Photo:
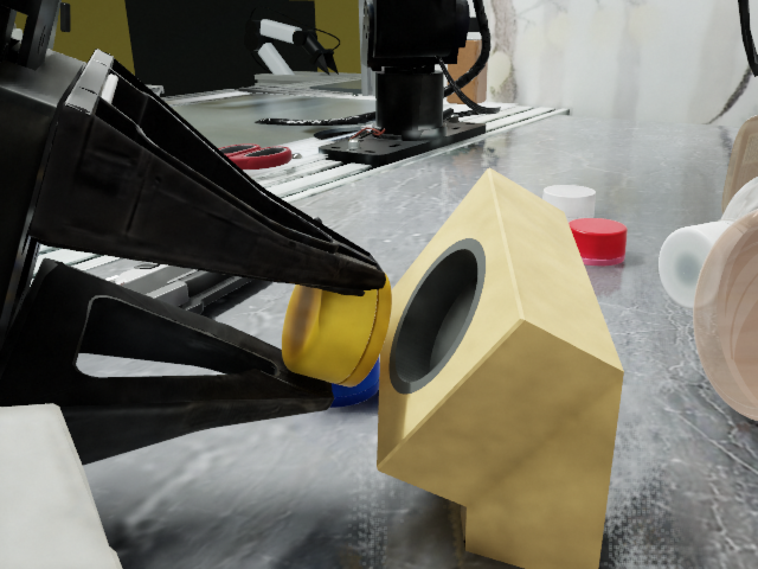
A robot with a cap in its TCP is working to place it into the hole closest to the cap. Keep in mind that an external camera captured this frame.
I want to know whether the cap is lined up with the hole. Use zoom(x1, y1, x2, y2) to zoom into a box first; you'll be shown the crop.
zoom(270, 210, 550, 490)
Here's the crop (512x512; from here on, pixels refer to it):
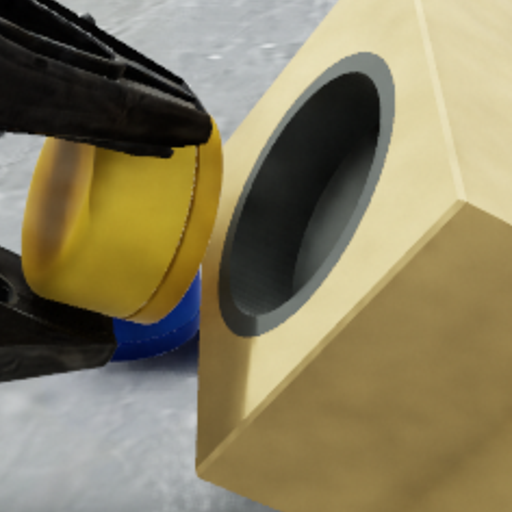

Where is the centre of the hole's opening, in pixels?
(300, 191)

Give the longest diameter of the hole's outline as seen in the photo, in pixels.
266 px

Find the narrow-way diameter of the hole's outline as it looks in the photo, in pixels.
103 px

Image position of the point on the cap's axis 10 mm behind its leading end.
(104, 196)

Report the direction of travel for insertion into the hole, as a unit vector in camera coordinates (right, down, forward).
[0.85, 0.43, 0.30]

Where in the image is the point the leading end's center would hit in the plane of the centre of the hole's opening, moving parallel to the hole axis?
(220, 239)

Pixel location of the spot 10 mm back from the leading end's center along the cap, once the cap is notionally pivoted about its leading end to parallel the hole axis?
(106, 185)

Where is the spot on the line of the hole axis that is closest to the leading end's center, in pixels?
(246, 164)

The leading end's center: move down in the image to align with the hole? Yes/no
no

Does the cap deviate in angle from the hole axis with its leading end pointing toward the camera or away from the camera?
away

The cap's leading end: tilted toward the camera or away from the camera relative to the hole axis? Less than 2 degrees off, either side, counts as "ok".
away

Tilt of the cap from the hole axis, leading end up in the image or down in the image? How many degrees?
up, 9 degrees

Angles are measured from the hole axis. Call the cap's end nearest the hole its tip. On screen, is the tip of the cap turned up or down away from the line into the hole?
up

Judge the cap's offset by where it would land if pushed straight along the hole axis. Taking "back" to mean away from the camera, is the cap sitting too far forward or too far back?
too far back
